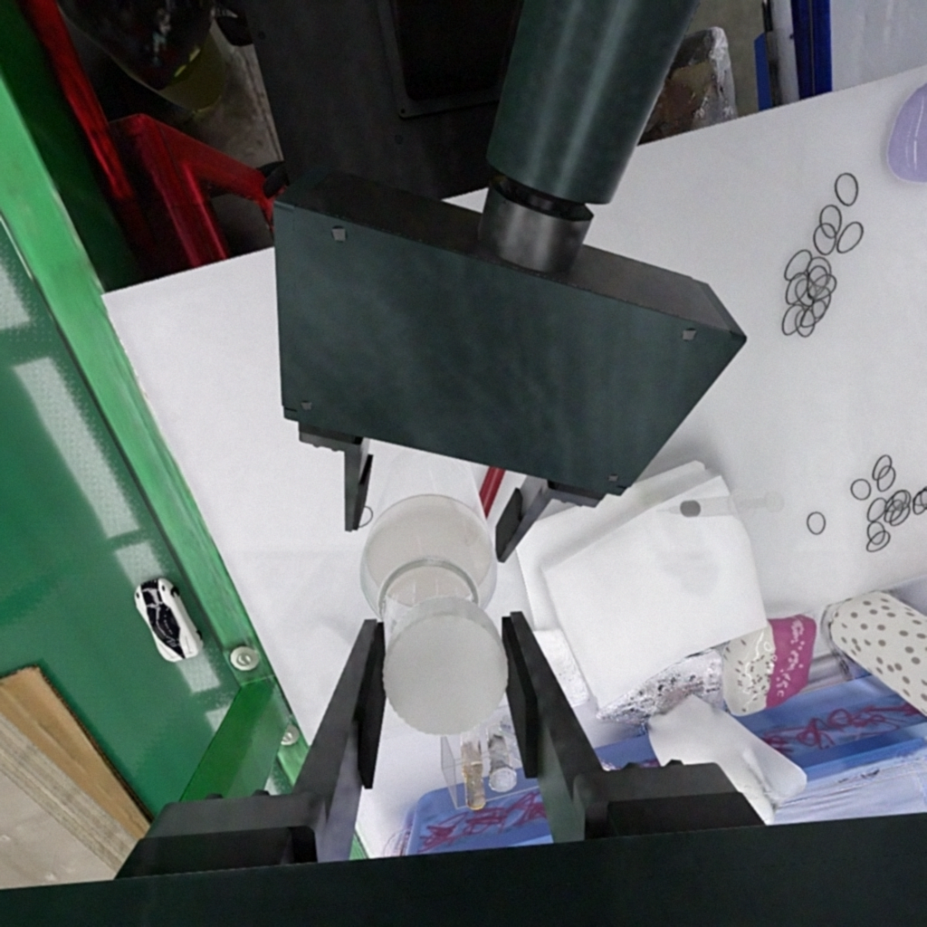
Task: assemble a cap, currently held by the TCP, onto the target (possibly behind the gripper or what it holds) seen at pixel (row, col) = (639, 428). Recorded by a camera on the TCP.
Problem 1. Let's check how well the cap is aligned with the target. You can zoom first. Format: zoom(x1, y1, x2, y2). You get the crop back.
zoom(370, 550, 620, 800)
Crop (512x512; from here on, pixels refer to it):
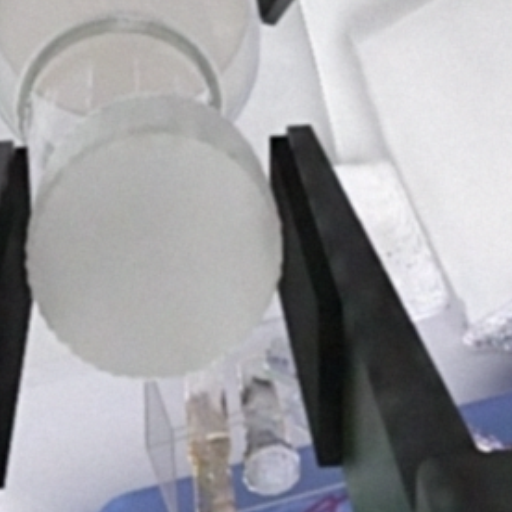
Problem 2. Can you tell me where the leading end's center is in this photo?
(153, 204)
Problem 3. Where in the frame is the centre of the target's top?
(119, 182)
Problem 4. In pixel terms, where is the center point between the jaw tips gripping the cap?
(153, 203)
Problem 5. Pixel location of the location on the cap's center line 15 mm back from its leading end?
(155, 245)
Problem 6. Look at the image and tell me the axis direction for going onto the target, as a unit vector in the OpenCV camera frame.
[-0.07, -0.28, 0.96]
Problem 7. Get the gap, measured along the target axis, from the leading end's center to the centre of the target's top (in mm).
6.0 mm
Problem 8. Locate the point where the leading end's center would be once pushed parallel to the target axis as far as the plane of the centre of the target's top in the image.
(152, 181)
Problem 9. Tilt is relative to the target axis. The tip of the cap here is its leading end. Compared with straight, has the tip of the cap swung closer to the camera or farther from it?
farther
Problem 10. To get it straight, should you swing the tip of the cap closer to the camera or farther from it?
closer
